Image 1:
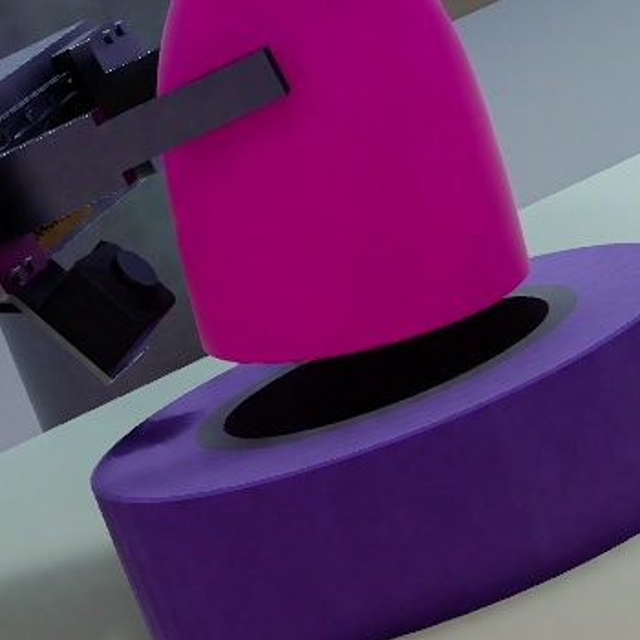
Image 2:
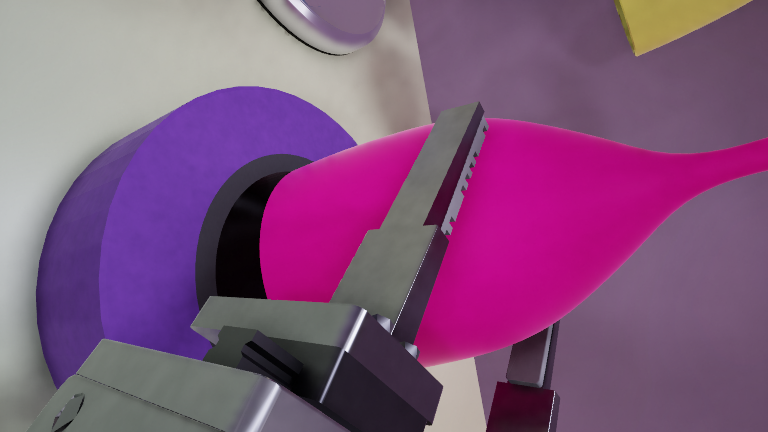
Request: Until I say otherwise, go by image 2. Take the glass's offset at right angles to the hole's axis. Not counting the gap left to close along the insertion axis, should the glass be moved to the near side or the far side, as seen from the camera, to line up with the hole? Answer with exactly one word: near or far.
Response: near
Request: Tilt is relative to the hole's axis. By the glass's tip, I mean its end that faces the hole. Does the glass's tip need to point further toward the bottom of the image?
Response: No
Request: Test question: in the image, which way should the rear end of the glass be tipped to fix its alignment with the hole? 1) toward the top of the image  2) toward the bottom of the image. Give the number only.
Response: 2
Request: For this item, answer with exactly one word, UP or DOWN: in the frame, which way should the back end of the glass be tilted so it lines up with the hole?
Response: DOWN
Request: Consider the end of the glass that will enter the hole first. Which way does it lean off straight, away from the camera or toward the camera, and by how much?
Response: Toward the camera, 5°
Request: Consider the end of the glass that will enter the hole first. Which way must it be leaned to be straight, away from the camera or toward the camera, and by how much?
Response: Away from the camera, 5°
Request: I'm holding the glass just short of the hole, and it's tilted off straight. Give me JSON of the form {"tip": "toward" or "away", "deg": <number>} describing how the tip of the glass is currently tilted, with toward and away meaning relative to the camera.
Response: {"tip": "toward", "deg": 5}
